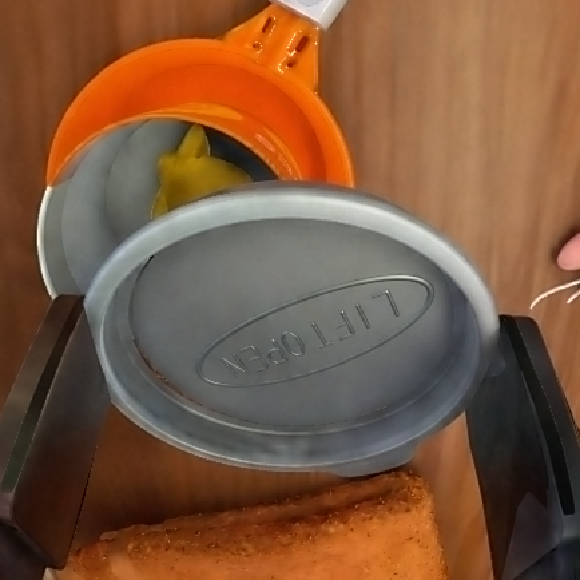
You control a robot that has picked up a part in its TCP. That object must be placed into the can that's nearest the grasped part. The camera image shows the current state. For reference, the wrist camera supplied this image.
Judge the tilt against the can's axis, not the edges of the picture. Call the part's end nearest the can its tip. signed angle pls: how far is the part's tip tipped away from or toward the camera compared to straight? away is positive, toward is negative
-19°
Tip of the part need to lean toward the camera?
No
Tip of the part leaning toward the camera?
Yes
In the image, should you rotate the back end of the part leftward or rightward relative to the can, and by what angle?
Leftward, 6°
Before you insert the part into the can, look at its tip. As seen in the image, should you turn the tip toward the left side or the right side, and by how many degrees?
The right side, 6 degrees
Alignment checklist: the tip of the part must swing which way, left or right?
right
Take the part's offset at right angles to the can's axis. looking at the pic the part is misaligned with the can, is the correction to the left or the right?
to the left
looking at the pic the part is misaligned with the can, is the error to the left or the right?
to the right
